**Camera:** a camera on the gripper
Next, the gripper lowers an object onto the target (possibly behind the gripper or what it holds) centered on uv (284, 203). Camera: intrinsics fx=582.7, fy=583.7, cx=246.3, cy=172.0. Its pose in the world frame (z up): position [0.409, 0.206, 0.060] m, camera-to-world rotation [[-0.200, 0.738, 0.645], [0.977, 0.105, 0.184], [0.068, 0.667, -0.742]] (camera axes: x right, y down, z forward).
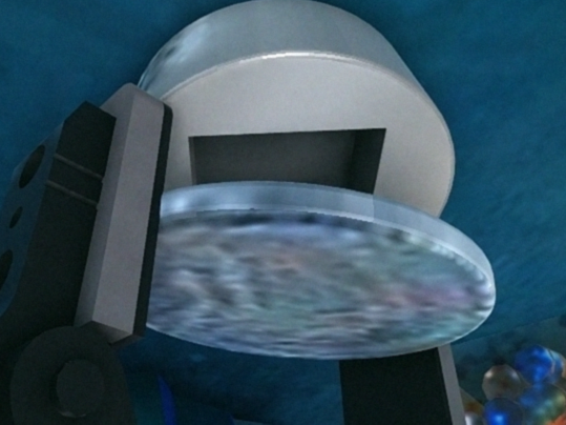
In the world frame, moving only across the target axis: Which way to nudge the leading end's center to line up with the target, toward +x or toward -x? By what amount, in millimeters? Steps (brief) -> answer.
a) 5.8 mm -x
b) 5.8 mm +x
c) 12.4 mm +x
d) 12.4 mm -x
Move to the right ≈ 1.9 mm, along [-0.34, 0.94, 0.00]
Move away from the viewer ≈ -5.5 mm, along [0.94, 0.34, 0.00]
x: 1.9 × -0.34 + -5.5 × 0.94 = -5.8 mm
Final answer: a
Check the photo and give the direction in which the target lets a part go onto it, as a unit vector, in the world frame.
[0.00, 0.00, -1.00]
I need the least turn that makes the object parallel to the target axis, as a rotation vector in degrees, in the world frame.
[-6, -18, 0]
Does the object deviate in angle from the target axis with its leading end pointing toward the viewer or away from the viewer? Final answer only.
Toward
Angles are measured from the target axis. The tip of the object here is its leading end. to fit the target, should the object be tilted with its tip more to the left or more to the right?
left
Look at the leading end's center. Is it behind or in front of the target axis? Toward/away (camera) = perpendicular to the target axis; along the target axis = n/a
Behind
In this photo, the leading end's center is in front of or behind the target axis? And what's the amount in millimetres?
5.5 mm behind
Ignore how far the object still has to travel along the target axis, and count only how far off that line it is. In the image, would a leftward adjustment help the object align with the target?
No
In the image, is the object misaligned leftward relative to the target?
Yes
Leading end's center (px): (284, 279)
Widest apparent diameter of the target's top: 350 px
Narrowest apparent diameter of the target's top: 250 px
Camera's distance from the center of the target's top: 10.4 cm
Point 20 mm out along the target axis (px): (299, 296)
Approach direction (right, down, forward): [-0.07, -0.67, 0.74]
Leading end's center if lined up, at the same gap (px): (293, 256)
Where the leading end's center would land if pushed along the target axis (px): (277, 225)
